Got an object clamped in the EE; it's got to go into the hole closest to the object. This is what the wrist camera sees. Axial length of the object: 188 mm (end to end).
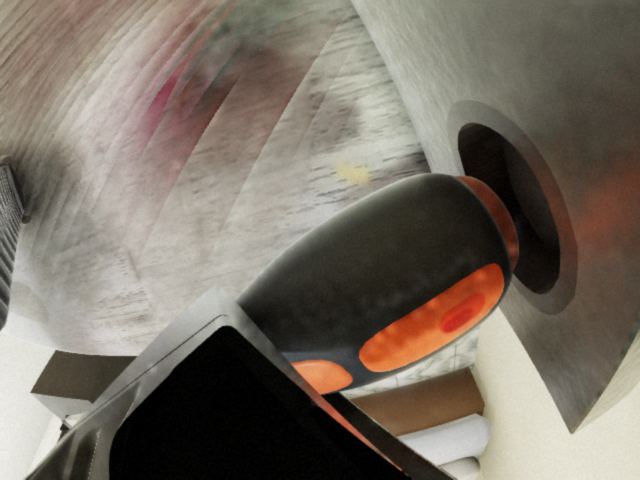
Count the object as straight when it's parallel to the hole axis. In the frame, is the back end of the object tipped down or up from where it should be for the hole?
down
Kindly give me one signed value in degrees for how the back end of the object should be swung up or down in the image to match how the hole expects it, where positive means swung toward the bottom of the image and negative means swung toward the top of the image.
-5°
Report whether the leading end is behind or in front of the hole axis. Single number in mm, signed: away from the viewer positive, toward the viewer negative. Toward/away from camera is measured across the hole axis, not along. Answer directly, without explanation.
0.7
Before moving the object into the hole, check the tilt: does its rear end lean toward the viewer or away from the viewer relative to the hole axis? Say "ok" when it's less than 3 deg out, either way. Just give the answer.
ok
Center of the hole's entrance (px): [503, 209]
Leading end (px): [503, 212]
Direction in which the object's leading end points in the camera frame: [0.83, -0.51, -0.21]
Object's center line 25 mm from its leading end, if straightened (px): [386, 269]
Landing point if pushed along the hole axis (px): [503, 212]
